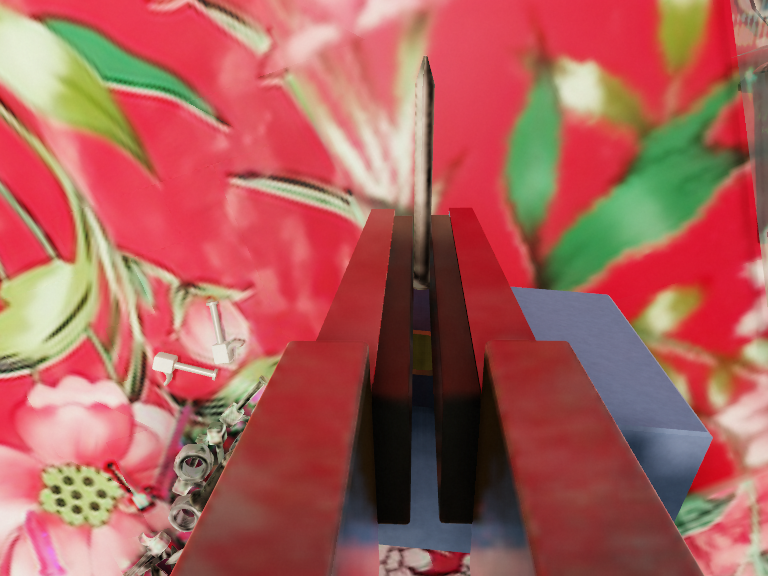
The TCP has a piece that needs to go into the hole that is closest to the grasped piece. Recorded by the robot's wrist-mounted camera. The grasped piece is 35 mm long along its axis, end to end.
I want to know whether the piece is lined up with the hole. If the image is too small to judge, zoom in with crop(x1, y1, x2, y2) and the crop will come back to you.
crop(230, 30, 600, 400)
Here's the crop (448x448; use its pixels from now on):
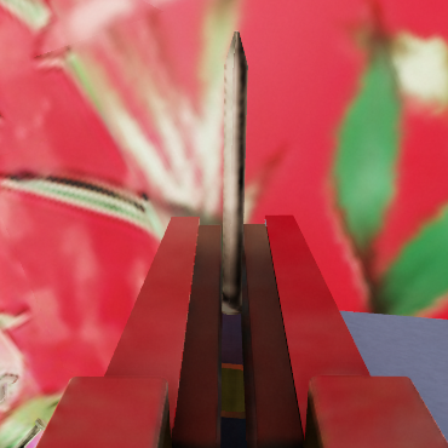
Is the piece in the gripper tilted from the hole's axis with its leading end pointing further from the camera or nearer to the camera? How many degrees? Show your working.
If it were straight, the piece would be seen about 64° from end-on
It's seen about 58° from end-on
Its tail end leans 64 - 58 = 6° nearer to the camera, so its leading end points further from the camera
Final answer: Further, 6°
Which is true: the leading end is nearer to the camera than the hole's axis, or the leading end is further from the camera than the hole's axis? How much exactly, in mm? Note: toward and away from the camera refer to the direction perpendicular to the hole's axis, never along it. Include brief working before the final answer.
Leading end at (231, 306), hole at (229, 388)
Gap along the axis ≈ 7.9 mm
Pushed straight in, it lands at (226, 356)
Its miss has a component of 31.8 px further from the camera
Scale that way ≈ 3.87 px/mm
Offset = 31.8 / 3.87 = 8.2 mm
Final answer: Further, 8.2 mm
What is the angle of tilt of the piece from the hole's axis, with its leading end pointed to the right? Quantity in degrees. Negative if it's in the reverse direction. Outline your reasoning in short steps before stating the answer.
Leading end at (231, 306)
30 mm back along its center line: (235, 76)
If it were straight, that would be at (256, 72)
The difference has a component of 19.8 px to the left
At about 8.88 px/mm, that's 19.8 / 8.88 = 2.2 mm
Its tail end leans asin(2.2 / 30) = 4° that way, so its leading end points to the right
Final answer: 4
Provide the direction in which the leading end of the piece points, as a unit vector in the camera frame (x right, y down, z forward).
[0.02, 0.84, 0.54]
